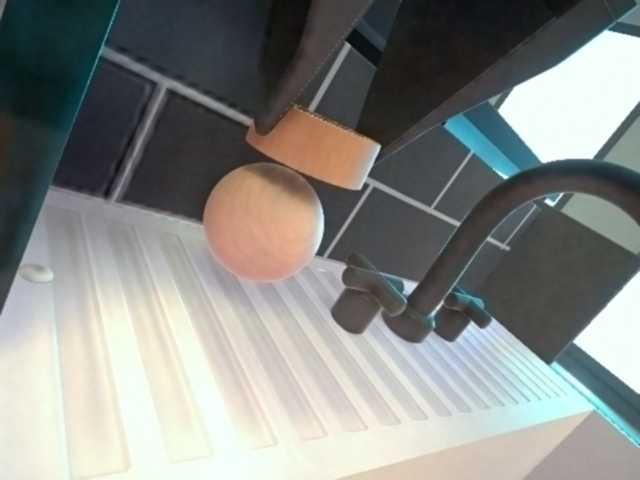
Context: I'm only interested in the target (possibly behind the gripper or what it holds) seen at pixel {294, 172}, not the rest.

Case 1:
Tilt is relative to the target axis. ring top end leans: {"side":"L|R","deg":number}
{"side":"L","deg":8}

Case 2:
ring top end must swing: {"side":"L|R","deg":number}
{"side":"R","deg":8}

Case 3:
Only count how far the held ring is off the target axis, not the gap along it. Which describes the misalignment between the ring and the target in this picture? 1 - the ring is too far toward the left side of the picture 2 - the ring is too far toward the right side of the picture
2
